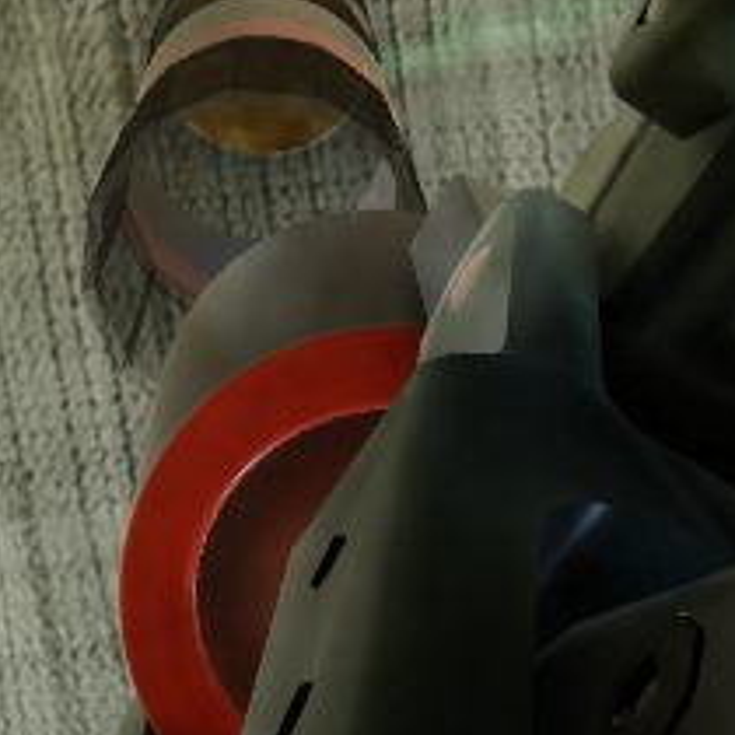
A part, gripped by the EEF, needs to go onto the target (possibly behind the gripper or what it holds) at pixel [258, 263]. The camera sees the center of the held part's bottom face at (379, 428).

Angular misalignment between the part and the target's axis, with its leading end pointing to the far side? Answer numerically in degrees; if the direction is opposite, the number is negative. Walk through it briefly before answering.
Leading end at (379, 428)
10 mm back along its center line: (382, 465)
If it were straight, that would be at (385, 472)
The difference has a component of 7.5 px to the near side
At about 11.83 px/mm, that's 7.5 / 11.83 = 0.6 mm
Its back end leans asin(0.6 / 10) = 3° that way, so its leading end points to the far side
Answer: +3

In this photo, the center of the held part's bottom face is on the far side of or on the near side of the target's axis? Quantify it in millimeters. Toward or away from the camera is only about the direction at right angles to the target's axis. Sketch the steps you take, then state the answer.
Leading end at (379, 428), target at (258, 263)
Gap along the axis ≈ 12.6 mm
Pushed straight on, it lands at (372, 380)
Its miss has a component of 122.8 px to the far side
Scale that way ≈ 10.45 px/mm
Offset = 122.8 / 10.45 = 11.8 mm
Answer: Far side, 11.8 mm

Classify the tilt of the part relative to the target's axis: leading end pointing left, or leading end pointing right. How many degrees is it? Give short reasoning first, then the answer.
Leading end at (379, 428)
10 mm back along its center line: (382, 465)
If it were straight, that would be at (385, 472)
The difference has a component of 2.2 px left
At about 12.35 px/mm, that's 2.2 / 12.35 = 0.2 mm
Its back end leans asin(0.2 / 10) = 1° that way, so its leading end points right
Answer: Right, 1°

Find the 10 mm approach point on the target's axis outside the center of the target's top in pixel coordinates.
(256, 294)

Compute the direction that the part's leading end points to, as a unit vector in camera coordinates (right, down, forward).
[0.00, -0.07, 1.00]

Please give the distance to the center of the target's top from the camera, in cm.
17.2 cm

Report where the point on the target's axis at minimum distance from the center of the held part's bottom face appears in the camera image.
(255, 303)
